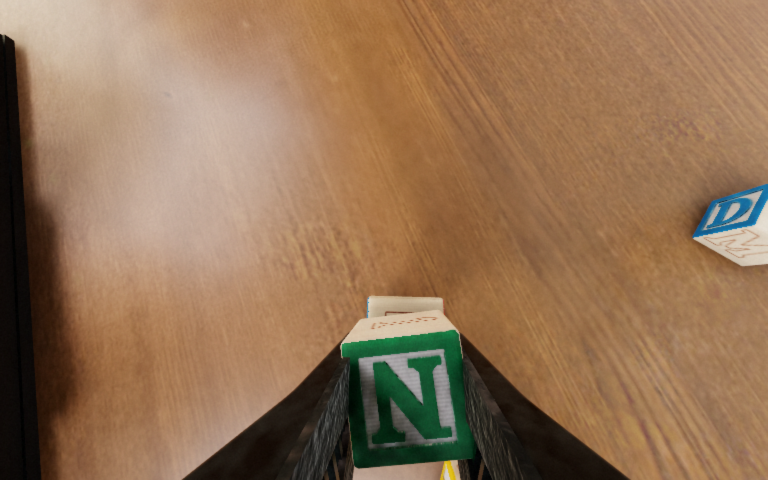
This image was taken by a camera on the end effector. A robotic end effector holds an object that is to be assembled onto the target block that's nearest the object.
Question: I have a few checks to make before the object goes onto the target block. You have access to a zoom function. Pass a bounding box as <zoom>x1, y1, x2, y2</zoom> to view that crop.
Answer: <zoom>310, 230, 540, 460</zoom>
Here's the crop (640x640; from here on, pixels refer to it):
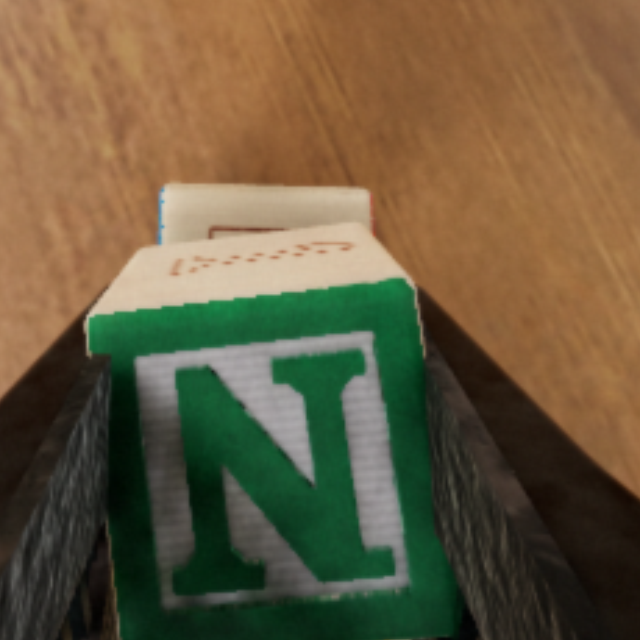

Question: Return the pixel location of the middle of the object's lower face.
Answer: (264, 352)

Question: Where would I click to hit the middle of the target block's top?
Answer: (264, 299)

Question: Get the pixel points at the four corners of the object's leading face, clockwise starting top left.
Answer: (134, 246), (365, 218), (402, 464), (162, 489)

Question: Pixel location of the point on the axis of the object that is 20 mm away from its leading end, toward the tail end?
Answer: (267, 421)

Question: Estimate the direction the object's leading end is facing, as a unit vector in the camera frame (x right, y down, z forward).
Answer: [0.07, 0.10, 0.99]

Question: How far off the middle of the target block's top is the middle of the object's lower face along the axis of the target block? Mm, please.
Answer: Hard to tell from nearly end-on: probably 0 to 6 mm. A side view would settle it.

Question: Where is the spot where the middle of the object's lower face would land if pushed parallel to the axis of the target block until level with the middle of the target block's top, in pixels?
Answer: (264, 345)

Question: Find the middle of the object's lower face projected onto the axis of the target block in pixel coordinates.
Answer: (265, 304)

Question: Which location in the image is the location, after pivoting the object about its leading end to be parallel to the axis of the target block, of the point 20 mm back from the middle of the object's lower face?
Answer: (267, 395)

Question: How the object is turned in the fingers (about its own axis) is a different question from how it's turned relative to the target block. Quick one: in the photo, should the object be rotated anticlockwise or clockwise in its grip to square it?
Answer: It should be rotated clockwise in its grip.

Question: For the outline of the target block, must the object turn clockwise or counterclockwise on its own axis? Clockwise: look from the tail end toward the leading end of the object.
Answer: Clockwise

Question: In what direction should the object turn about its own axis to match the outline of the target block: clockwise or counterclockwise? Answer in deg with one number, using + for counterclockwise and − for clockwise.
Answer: -8

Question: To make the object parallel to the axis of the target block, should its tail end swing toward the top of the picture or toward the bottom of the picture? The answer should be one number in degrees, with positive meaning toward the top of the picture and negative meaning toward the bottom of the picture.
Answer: +7

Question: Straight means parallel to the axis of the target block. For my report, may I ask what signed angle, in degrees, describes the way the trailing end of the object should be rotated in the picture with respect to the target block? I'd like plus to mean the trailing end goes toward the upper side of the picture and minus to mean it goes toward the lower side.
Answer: +7°

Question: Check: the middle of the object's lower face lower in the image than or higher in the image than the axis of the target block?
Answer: Lower

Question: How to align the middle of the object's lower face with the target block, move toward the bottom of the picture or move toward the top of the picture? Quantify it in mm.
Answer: Up, 6 mm
